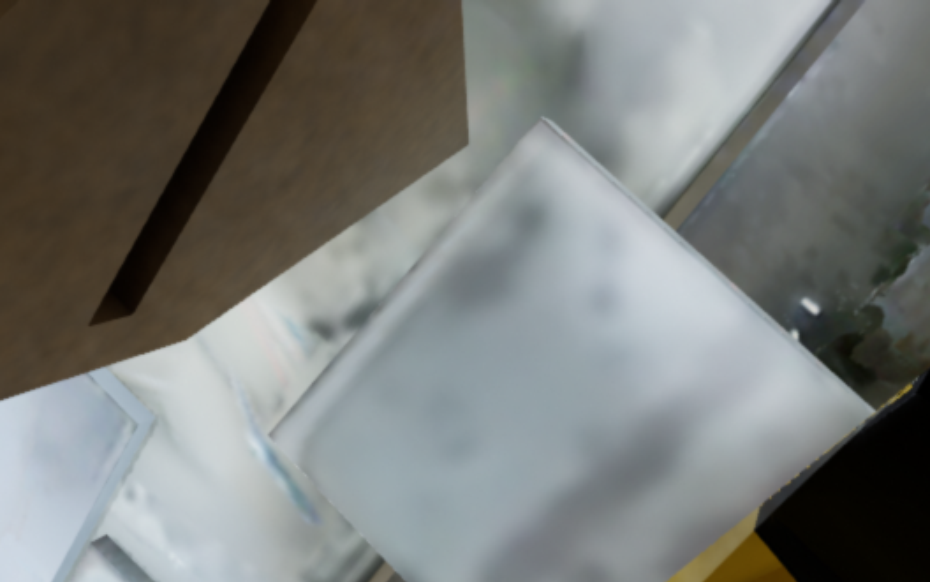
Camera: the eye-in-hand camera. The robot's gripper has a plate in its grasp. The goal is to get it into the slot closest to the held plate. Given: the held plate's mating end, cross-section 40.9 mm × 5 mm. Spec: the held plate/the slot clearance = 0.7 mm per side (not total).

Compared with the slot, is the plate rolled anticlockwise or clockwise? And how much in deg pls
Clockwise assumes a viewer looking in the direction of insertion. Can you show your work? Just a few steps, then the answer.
Across its leading end, its midline runs from (278, 430) to (540, 112)
Matched to the slot, that would run from (292, 424) to (531, 110)
So it's rolled about 7° clockwise
Final answer: clockwise, 7°
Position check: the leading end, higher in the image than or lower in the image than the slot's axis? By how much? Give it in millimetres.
higher, 4.4 mm
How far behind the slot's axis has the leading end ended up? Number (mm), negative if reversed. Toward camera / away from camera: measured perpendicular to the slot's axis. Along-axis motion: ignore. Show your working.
Leading end at (399, 283), slot at (203, 159)
Gap along the axis ≈ 20.8 mm
Pushed straight in, it lands at (248, 139)
Its miss has a component of 17.9 px away from the viewer
Scale that way ≈ 5.12 px/mm
Offset = 17.9 / 5.12 = 3.5 mm
Final answer: +3.5
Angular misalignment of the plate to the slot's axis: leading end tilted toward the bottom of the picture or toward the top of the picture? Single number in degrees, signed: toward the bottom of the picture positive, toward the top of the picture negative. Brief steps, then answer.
Leading end at (399, 283)
30 mm back along its center line: (633, 512)
If it were straight, that would be at (636, 509)
The difference has a component of 4.1 px toward the bottom of the picture
At about 11.18 px/mm, that's 4.1 / 11.18 = 0.4 mm
Its tail end leans asin(0.4 / 30) = 1° that way, so its leading end points toward the top of the picture
Final answer: -1
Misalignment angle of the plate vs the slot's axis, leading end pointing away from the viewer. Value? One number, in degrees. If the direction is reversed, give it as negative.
+1
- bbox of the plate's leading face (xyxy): [265, 108, 546, 435]
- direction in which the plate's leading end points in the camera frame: [-0.71, -0.69, 0.14]
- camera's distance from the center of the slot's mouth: 8.8 cm
